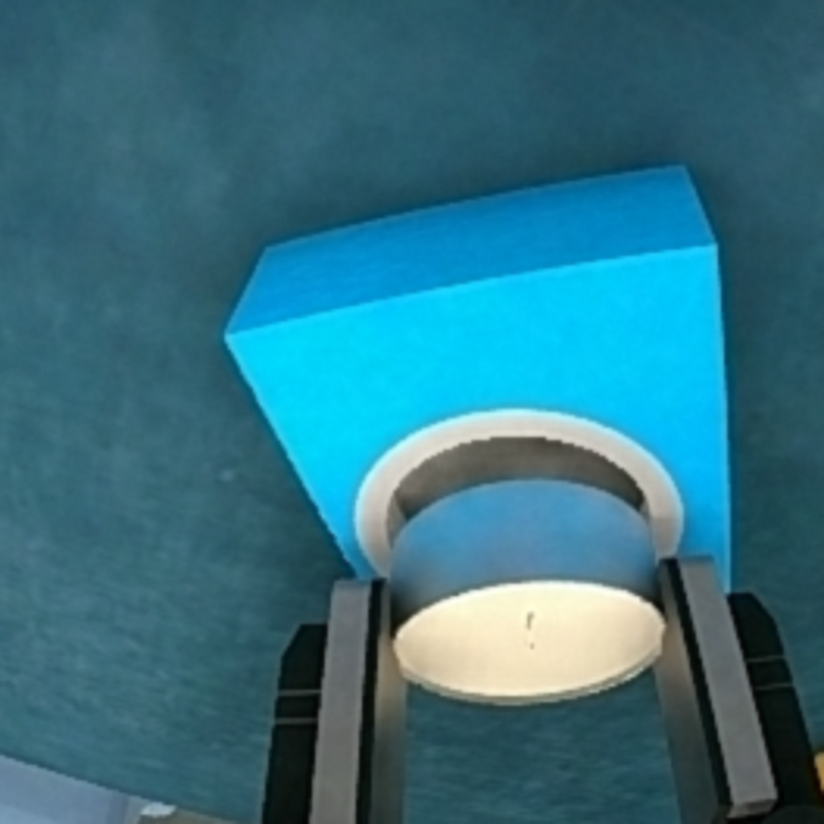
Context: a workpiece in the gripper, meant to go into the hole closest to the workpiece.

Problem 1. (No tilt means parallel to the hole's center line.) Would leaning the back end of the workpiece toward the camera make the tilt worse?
No

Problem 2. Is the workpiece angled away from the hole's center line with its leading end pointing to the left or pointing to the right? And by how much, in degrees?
Left, 4°

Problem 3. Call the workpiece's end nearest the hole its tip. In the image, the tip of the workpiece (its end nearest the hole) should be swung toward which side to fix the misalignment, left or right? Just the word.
right

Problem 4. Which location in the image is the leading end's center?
(522, 558)

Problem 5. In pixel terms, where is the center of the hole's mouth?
(518, 534)

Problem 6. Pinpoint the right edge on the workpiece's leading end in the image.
(651, 551)

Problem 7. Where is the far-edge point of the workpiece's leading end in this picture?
(520, 619)

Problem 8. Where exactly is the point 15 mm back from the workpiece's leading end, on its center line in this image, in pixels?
(529, 651)

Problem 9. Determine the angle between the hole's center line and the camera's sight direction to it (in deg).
50°

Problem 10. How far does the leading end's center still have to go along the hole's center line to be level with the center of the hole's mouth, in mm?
4 mm

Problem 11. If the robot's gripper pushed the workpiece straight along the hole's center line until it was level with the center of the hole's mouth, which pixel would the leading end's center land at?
(522, 536)
